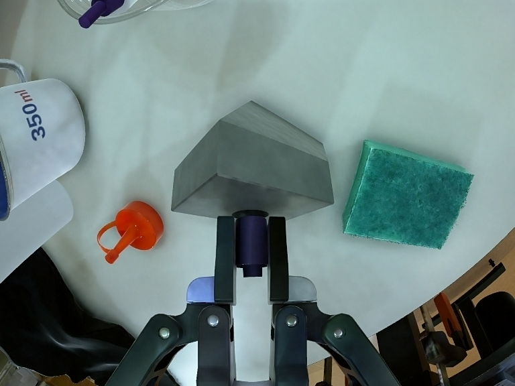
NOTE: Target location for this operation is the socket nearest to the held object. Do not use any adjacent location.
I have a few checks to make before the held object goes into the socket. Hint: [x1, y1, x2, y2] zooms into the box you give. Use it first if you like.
[200, 200, 300, 300]
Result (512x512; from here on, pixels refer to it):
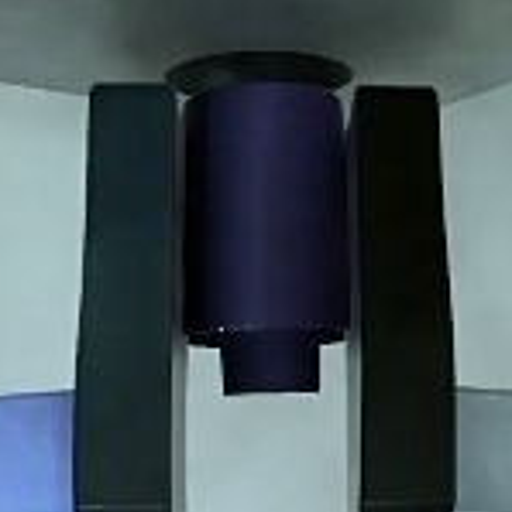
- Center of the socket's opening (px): (258, 78)
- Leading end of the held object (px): (262, 103)
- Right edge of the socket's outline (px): (353, 76)
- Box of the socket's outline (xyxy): [163, 50, 352, 103]
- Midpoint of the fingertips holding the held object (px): (268, 132)
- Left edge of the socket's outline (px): (163, 80)
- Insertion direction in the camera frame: [-0.03, -0.93, 0.36]
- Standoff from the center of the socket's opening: 3.2 mm
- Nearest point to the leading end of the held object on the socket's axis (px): (259, 109)
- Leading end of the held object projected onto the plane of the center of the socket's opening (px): (261, 72)
